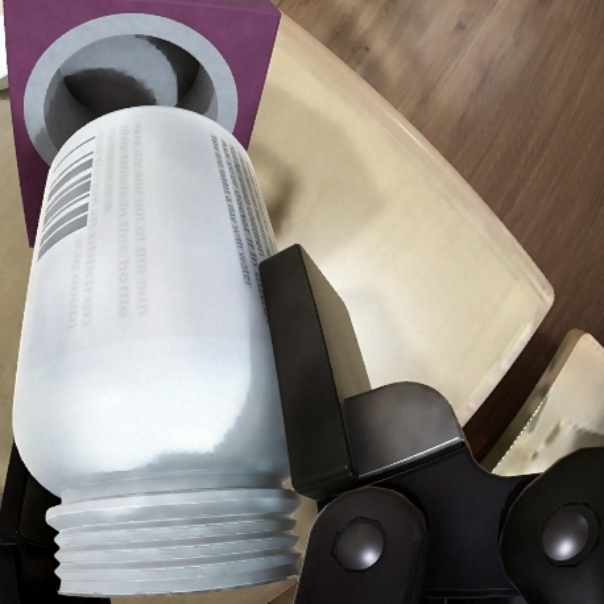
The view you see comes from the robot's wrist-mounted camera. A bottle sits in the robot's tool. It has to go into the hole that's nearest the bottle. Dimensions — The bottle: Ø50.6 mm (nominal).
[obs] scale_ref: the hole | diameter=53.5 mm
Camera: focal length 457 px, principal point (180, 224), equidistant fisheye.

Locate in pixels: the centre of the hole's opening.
(131, 115)
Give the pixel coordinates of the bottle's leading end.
(151, 188)
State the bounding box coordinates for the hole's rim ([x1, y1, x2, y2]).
[43, 34, 217, 182]
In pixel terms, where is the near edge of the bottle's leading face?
(147, 102)
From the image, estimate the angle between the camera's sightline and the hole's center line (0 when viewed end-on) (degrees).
31
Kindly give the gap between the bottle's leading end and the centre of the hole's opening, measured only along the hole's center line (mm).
35
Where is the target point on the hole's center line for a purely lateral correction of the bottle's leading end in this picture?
(133, 189)
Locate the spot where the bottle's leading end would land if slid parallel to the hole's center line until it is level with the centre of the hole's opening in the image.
(145, 115)
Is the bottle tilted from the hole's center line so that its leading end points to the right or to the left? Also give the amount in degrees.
1° right
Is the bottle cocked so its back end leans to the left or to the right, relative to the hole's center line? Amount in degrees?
1° left
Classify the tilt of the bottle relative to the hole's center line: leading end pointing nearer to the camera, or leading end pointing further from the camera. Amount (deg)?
1° nearer
